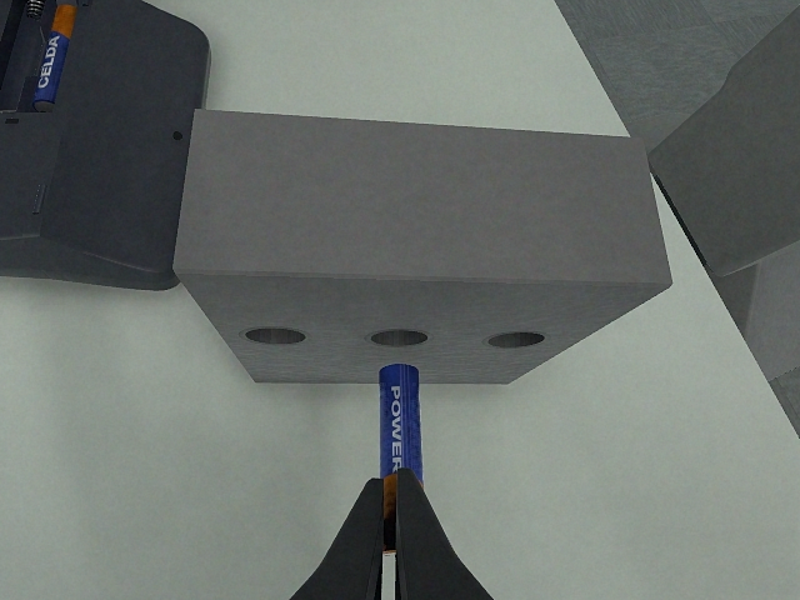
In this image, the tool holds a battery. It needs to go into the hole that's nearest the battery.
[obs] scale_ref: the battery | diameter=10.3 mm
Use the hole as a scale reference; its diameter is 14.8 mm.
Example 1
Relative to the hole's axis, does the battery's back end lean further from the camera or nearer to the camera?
nearer

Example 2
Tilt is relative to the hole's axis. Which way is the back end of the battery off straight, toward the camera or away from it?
Toward the camera, by 11°.

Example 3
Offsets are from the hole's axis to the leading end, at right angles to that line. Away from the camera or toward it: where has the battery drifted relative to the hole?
Away from it

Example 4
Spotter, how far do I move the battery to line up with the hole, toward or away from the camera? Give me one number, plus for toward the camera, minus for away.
+4 mm

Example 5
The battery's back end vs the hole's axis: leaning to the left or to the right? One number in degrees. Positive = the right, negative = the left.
0
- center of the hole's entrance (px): x=399, y=338
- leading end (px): x=398, y=369
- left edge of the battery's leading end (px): x=378, y=369
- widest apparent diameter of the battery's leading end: 39 px
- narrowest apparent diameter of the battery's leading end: 16 px
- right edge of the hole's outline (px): x=427, y=338
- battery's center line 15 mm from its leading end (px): x=400, y=425
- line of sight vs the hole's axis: 75°
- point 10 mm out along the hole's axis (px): x=399, y=376
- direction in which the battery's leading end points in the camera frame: [-0.02, -0.86, 0.51]
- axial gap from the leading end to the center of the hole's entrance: 7 mm
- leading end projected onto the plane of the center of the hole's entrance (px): x=398, y=342
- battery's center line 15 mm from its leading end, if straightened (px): x=399, y=428
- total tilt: 11°
